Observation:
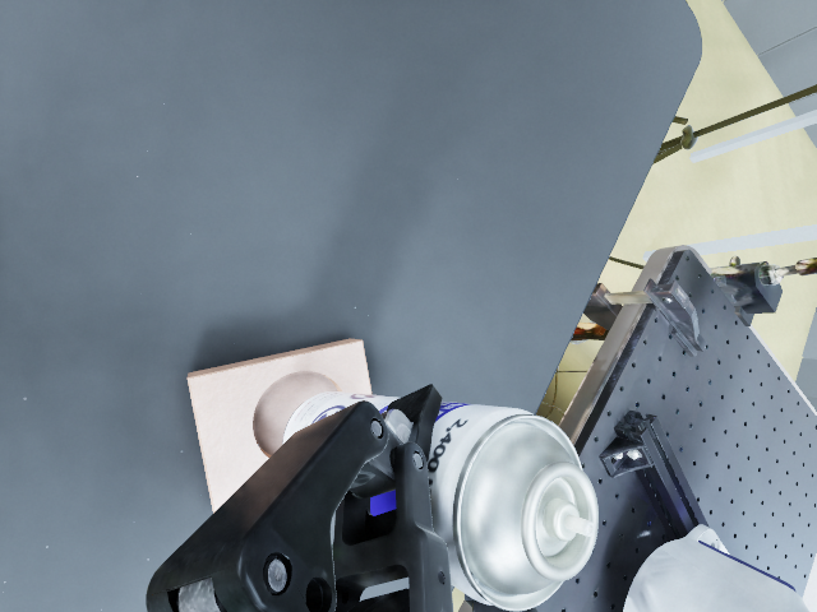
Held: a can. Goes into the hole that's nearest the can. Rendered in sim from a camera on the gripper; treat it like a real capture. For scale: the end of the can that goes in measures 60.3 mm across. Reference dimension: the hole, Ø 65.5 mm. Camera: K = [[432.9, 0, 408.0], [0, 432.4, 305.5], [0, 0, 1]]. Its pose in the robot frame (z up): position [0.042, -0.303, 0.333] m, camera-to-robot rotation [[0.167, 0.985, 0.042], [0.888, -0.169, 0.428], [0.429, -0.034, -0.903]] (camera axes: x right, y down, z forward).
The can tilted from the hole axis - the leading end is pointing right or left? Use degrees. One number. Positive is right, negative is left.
-7
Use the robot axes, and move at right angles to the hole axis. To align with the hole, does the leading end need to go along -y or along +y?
-y
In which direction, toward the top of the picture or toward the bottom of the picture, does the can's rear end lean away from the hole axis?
Up
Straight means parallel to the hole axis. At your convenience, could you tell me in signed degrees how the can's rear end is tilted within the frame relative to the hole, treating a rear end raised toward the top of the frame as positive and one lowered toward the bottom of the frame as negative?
+5°
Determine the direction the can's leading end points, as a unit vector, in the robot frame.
[0.07, -0.14, -0.99]
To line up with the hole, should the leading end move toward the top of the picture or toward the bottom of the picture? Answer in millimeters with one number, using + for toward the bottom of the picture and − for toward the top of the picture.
-8
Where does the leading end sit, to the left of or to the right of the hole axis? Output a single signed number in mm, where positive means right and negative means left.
10
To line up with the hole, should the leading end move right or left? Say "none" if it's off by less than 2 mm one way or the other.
Left
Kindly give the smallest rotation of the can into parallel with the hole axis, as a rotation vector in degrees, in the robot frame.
[8, 4, 0]
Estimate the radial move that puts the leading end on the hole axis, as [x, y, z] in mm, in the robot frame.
[-9.5, -7.9, 0.0]
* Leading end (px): (327,439)
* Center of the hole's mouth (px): (303,419)
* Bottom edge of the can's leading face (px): (329,486)
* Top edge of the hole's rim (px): (303,371)
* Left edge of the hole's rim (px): (252,423)
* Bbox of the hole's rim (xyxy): [252, 371, 348, 467]
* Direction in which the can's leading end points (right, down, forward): [-0.53, 0.13, 0.84]
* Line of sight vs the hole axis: 17°
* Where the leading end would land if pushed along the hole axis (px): (316,429)
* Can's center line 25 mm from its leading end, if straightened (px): (338,449)
